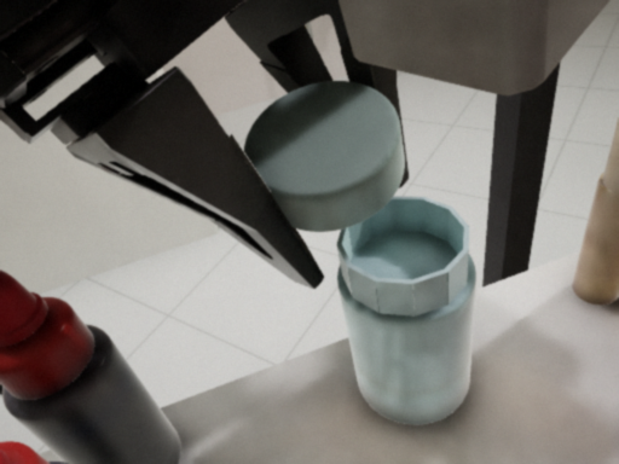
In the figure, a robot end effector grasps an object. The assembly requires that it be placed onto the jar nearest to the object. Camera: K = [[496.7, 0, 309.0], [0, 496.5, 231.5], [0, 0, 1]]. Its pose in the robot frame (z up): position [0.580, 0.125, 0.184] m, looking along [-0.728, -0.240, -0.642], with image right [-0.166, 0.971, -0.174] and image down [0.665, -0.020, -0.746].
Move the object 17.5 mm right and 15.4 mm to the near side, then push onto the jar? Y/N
No. Swing the object's tail end 4° right and 15° to the far side, pivoting on its leading end. Then make that move, and push it straight on.

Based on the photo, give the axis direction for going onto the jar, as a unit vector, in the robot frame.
[0.00, 0.00, -1.00]

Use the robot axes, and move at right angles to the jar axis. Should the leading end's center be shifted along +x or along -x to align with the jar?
+x

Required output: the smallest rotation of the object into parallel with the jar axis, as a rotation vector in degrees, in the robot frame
[-2, -15, 0]

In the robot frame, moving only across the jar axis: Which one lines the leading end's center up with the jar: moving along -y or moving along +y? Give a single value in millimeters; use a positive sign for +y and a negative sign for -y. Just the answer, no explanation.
19.7
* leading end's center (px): [330, 172]
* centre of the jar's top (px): [402, 235]
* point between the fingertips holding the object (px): [354, 229]
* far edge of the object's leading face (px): [325, 121]
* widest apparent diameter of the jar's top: 132 px
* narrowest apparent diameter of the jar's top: 87 px
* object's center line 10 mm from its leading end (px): [323, 149]
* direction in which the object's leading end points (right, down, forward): [0.24, 0.54, 0.81]
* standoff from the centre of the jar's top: 13.5 mm
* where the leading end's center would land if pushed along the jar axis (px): [337, 209]
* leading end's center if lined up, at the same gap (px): [399, 196]
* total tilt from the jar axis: 15°
